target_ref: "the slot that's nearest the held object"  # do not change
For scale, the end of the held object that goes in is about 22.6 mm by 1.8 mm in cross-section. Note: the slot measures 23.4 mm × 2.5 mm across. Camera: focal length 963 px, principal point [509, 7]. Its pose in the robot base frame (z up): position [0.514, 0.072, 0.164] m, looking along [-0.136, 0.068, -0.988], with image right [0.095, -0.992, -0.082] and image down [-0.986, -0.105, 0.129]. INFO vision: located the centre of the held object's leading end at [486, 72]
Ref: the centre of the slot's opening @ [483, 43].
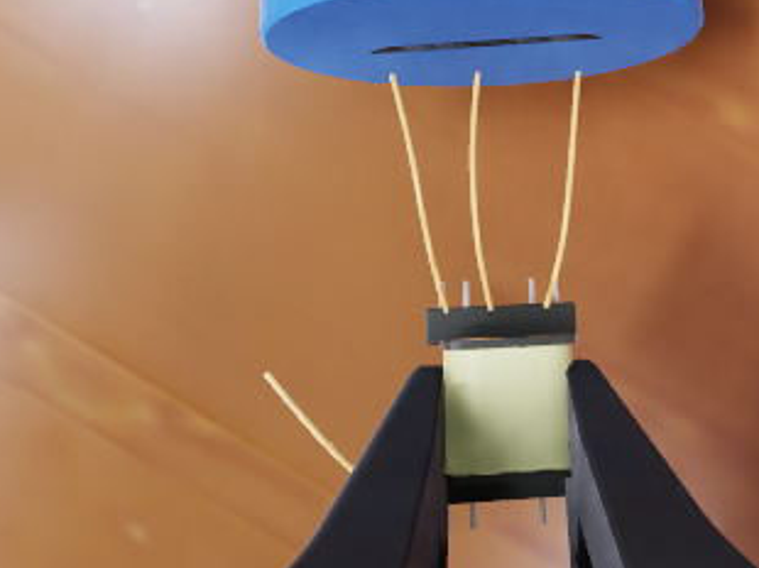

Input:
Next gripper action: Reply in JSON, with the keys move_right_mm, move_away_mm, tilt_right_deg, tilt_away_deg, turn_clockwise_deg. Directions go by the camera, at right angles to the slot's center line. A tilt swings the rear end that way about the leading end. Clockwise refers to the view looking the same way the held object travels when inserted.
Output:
{"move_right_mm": -0.2, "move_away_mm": 0.3, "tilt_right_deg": 0, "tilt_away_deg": 1, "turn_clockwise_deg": -13}
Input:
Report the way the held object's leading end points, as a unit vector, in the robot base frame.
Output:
[0.89, 0.17, -0.42]
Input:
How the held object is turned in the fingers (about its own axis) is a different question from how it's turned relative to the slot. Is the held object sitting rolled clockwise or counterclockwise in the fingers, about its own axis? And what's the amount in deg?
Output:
clockwise, 5 degrees
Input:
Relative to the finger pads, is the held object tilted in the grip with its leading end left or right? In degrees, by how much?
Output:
left, 1 degree
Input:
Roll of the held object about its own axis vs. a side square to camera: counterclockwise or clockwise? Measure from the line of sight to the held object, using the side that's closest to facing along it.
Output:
clockwise
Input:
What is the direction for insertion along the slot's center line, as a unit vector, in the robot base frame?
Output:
[0.90, 0.16, -0.39]
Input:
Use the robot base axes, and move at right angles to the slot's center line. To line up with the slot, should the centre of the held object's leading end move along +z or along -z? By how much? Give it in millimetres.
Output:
0 mm
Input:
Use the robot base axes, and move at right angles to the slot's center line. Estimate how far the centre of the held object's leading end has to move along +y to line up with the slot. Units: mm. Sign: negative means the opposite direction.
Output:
0
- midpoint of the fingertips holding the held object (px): [504, 407]
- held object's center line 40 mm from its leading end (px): [500, 443]
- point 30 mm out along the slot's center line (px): [493, 307]
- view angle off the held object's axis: 76 degrees
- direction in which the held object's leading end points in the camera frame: [-0.05, -0.95, 0.30]
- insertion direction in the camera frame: [-0.04, -0.96, 0.28]
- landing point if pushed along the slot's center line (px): [485, 42]
